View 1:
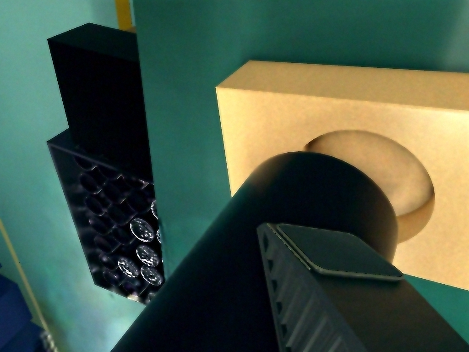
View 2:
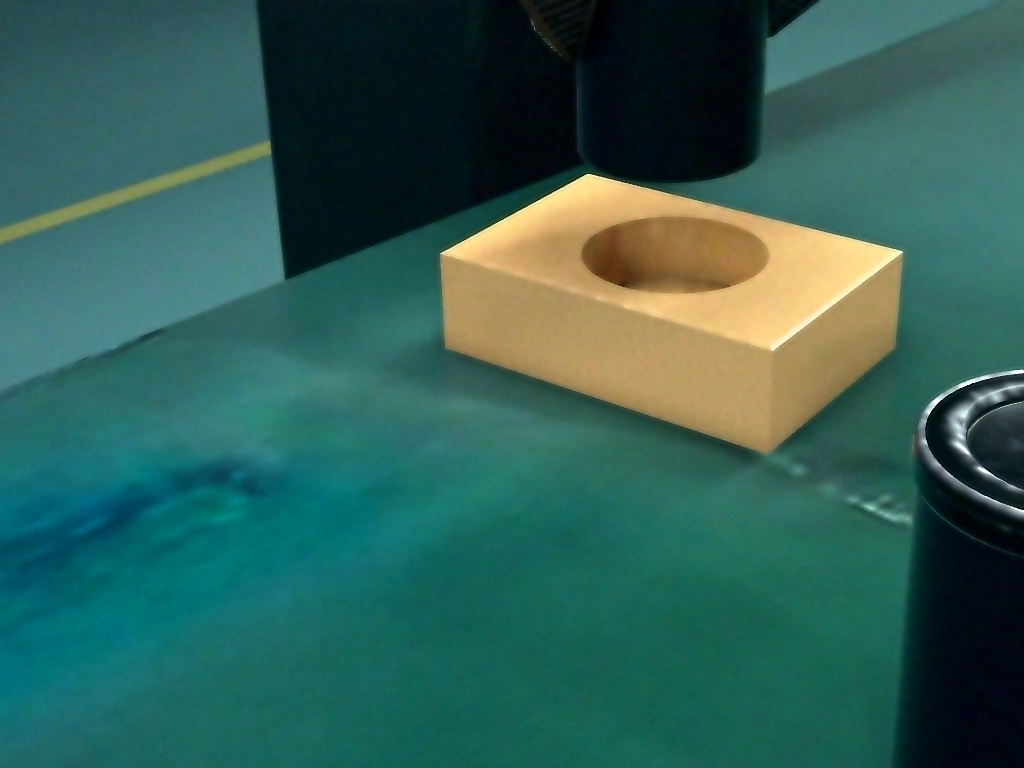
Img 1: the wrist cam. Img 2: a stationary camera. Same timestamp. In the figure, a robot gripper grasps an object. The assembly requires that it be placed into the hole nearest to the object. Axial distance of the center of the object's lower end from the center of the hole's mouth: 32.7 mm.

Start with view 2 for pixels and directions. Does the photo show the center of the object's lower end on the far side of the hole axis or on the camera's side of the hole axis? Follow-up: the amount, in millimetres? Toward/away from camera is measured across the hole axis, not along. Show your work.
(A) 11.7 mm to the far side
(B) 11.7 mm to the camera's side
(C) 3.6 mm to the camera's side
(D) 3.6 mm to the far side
View 2: leading end at (669, 148), hole at (674, 253)
View 1: leading end at (315, 218), hole at (357, 192)
Let g be the gap along the axis, d the offset away from view 2's camera, and s the offset to the right in view 2
s ≈ -2.2 mm
In view 2 it looks 34.6 mm out along the axis: 0.91 g + 0.41 d = 34.6
In view 1 it looks 15.4 mm out along the axis: 0.62 g - 0.53 d - 0.59 s = 15.4
Solving: g = 32.7 mm, d = 11.7 mm
Answer: A

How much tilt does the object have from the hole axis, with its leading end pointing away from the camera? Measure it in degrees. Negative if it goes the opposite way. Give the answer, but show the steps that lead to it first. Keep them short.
Leading end at (669, 148)
30 mm back along its center line: (670, 61)
If it were straight, that would be at (670, 60)
The difference has a component of 0.3 px towards the camera
At about 0.97 px/mm, that's 0.3 / 0.97 = 0.3 mm
Its rear end leans asin(0.3 / 30) = 1° that way, so its leading end points away from the camera
Answer: 1
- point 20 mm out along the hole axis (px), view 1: (345, 220)
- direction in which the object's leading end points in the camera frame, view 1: [0.45, -0.54, 0.71]
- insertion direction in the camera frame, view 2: [0.03, 0.88, 0.48]
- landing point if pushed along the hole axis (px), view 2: (668, 239)
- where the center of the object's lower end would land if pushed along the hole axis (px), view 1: (339, 173)
